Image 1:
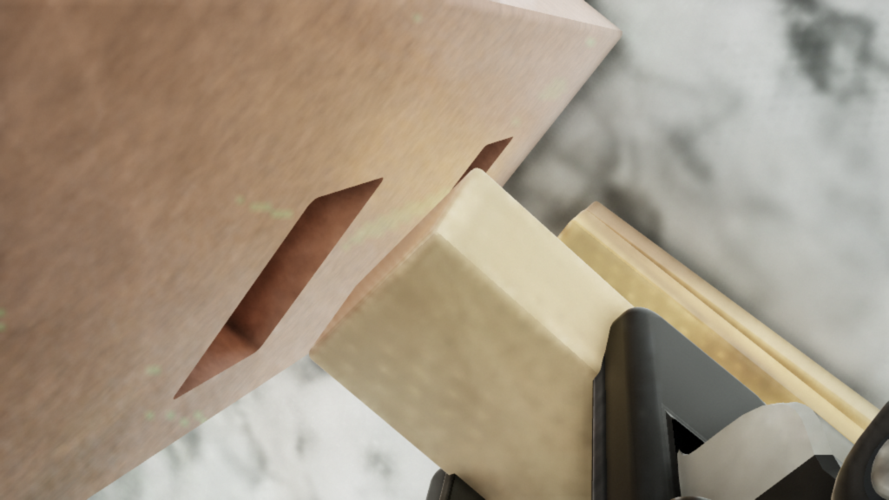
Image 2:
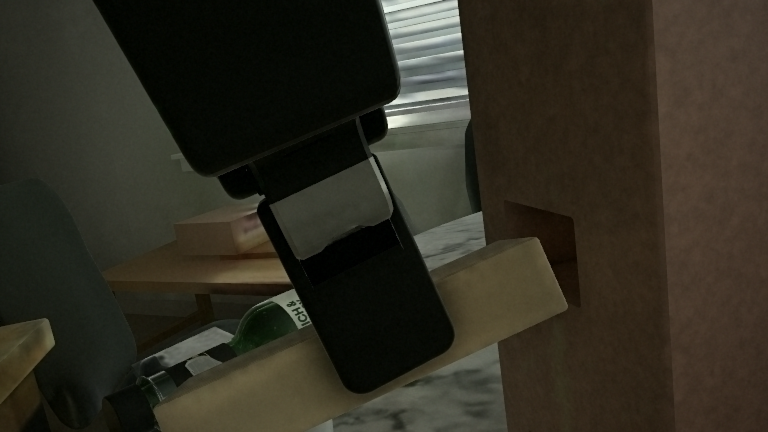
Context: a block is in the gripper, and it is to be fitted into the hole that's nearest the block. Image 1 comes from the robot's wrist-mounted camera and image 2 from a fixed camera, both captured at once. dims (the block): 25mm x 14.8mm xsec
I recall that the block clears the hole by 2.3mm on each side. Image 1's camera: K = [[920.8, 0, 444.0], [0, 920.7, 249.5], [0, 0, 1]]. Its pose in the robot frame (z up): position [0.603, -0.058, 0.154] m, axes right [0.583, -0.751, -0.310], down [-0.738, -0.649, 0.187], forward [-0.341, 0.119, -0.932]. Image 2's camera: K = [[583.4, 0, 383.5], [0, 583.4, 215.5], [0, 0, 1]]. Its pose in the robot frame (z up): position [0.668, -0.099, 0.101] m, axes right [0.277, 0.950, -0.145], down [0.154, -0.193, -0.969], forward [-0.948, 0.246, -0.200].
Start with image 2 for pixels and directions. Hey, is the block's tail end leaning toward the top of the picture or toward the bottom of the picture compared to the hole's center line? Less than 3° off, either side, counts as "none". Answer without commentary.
Down
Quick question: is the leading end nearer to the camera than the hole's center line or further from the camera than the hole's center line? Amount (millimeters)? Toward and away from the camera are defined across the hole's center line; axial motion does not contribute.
Nearer, 10.1 mm
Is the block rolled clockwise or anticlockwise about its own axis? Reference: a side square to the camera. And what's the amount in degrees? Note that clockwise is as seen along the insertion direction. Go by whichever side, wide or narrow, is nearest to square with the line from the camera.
Clockwise, 9°
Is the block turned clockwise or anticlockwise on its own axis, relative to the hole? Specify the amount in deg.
Anticlockwise, 15°
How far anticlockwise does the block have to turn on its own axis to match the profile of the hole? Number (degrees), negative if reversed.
-15
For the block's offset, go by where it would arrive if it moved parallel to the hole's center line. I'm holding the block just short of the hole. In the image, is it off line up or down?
down
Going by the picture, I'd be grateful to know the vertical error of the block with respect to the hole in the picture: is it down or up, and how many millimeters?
Down, 4.1 mm
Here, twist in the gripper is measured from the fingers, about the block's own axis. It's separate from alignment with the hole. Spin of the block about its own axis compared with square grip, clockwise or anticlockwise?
Anticlockwise
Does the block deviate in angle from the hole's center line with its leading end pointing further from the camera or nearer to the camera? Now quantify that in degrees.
Nearer, 10°
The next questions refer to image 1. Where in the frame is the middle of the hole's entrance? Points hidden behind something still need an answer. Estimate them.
(281, 285)
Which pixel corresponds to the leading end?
(389, 260)
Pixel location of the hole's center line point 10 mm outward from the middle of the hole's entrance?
(346, 342)
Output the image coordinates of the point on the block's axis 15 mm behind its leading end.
(490, 348)
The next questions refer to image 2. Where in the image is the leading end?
(531, 270)
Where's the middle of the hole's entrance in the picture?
(538, 249)
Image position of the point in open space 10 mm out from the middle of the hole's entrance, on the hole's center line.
(499, 258)
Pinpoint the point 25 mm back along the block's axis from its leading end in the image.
(421, 320)
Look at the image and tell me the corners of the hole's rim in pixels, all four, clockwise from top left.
(503, 199), (573, 217), (581, 309), (511, 274)
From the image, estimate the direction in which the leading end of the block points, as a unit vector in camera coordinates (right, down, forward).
[0.91, -0.39, 0.10]
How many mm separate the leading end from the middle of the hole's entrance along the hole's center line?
8.2 mm
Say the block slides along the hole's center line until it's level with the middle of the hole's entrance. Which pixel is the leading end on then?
(566, 262)
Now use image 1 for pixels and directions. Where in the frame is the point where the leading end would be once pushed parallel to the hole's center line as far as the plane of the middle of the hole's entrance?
(334, 213)
